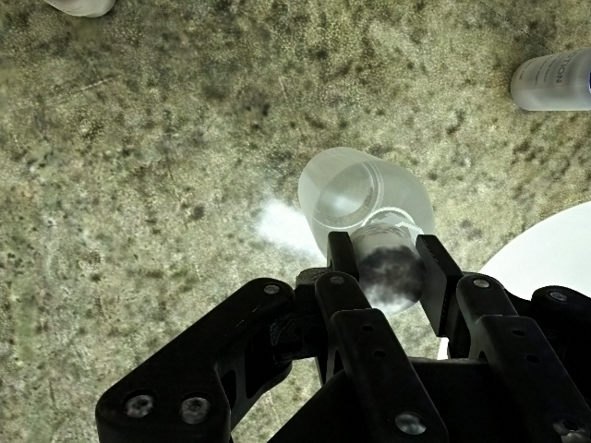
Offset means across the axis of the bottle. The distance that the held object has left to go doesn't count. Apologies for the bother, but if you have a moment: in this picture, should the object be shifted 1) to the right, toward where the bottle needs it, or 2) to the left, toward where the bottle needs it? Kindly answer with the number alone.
1

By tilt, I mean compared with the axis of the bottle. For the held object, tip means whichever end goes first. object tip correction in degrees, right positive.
-4.3

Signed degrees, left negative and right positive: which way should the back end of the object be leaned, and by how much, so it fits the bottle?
+4.3°

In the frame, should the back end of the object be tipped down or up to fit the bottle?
up

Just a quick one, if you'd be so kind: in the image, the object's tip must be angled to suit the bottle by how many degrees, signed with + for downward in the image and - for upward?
+8.2°
